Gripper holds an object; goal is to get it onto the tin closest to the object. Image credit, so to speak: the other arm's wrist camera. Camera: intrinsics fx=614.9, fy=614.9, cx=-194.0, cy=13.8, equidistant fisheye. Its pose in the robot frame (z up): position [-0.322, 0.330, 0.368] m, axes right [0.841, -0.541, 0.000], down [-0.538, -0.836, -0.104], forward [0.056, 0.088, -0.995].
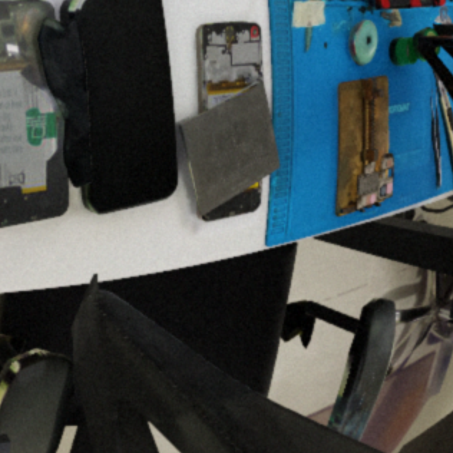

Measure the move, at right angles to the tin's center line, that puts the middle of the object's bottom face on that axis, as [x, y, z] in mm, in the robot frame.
[-4.1, -0.7, 0.0]

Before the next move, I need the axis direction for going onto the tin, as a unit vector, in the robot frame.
[0.00, 0.00, -1.00]

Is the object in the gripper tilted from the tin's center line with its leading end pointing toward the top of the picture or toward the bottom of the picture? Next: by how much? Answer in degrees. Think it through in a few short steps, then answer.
Leading end at [421, 46]
10 mm back along its center line: [428, 43]
If it were straight, that would be at [428, 45]
The difference has a component of 2.5 px toward the top of the picture
At about 1.07 px/mm, that's 2.5 / 1.07 = 2.3 mm
Its back end leans asin(2.3 / 10) = 13° that way, so its leading end points toward the bottom of the picture
So: 13° down

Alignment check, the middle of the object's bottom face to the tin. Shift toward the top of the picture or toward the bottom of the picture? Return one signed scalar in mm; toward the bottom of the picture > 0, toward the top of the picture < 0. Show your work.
Leading end at [421, 46], tin at [412, 50]
Gap along the axis ≈ 10.1 mm
Pushed straight on, it lands at [413, 47]
Its miss has a component of 2.9 px toward the top of the picture
Scale that way ≈ 1.04 px/mm
Offset = 2.9 / 1.04 = 2.8 mm
So: 2.8

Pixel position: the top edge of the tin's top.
[411, 36]

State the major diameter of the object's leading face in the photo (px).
31

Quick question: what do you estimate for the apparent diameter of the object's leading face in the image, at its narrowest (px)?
15

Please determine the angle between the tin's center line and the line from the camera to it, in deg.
56
